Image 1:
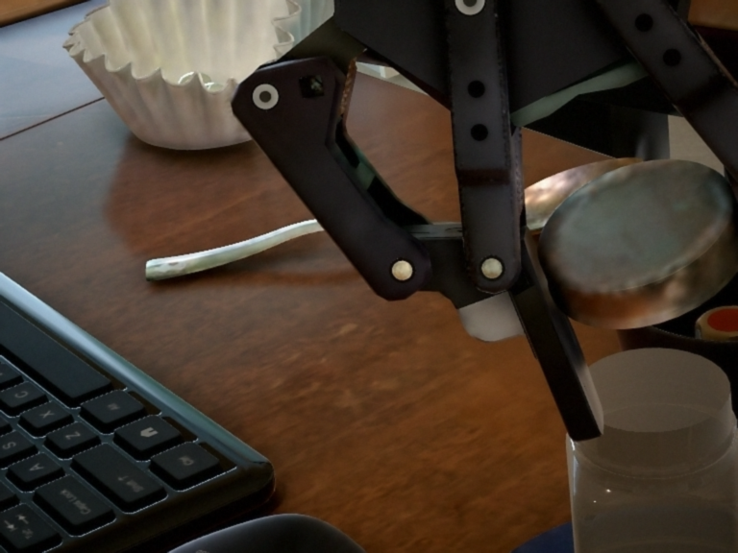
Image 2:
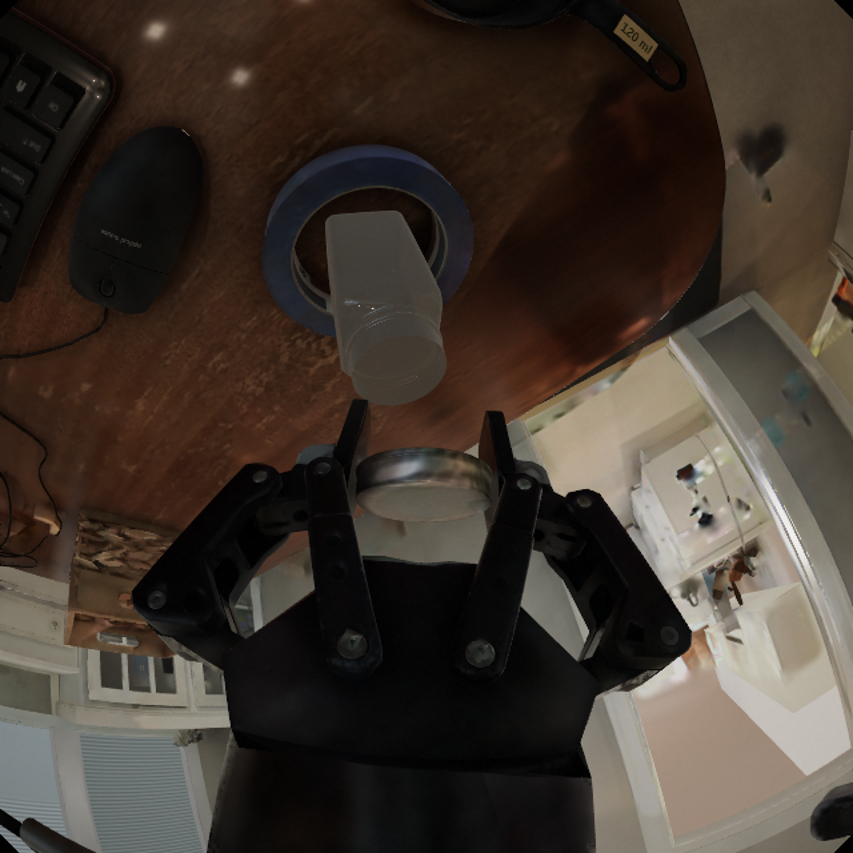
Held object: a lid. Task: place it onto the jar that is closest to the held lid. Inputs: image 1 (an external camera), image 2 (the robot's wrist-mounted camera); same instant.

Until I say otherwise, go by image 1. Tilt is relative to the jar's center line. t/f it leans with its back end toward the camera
true
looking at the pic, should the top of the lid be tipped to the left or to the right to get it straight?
right
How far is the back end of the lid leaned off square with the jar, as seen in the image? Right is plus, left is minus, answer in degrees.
-13.9°
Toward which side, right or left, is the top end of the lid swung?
left
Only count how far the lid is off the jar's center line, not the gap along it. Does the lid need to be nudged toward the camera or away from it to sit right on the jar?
Away from it
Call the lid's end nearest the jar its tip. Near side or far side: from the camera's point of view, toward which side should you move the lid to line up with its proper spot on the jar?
Far side
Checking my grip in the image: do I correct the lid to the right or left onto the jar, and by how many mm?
Left, 0.8 mm
